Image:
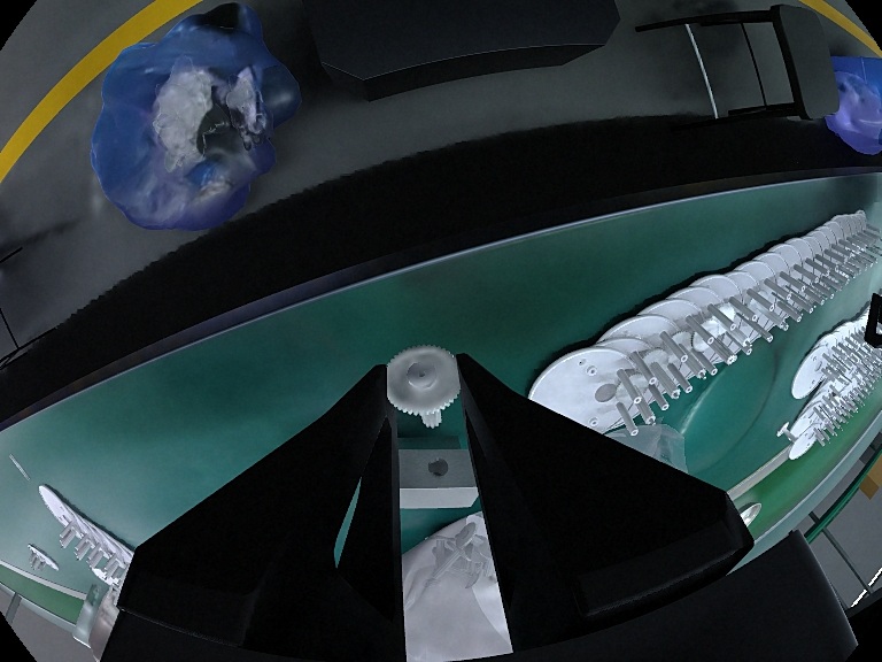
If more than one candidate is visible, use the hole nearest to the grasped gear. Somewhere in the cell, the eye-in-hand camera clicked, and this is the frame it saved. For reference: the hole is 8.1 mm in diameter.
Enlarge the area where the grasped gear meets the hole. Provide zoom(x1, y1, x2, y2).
zoom(360, 360, 520, 520)
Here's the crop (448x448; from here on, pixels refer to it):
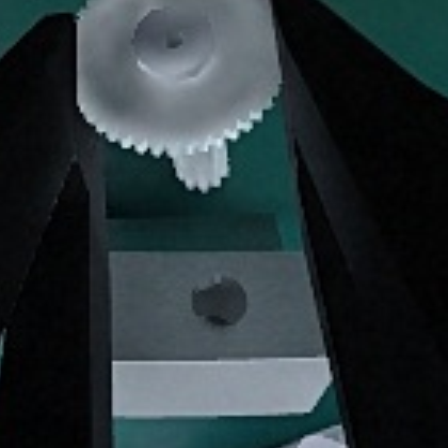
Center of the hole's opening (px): (219,301)
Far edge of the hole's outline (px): (224,275)
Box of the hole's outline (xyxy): [190, 275, 247, 327]
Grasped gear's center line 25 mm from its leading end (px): (176,52)
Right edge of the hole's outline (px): (247,306)
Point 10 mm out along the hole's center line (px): (225,274)
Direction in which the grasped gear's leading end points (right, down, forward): [0.08, 0.63, 0.77]
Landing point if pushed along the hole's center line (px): (185,281)

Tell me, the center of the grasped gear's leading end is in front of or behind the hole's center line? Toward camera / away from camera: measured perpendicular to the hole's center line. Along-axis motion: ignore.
Behind

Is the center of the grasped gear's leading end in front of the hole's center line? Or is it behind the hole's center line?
Behind

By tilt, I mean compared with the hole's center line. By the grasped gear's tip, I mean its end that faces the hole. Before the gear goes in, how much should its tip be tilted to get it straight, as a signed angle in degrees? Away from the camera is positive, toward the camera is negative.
-5°

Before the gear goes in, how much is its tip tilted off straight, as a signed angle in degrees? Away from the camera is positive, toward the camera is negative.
+5°

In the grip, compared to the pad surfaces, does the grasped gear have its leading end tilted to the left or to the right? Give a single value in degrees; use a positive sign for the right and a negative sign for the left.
0

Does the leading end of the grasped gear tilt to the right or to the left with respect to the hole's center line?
Right

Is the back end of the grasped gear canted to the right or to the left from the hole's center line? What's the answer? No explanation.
Left

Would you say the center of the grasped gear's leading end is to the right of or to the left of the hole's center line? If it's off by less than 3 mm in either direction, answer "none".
Left

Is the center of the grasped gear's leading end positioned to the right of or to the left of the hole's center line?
Left
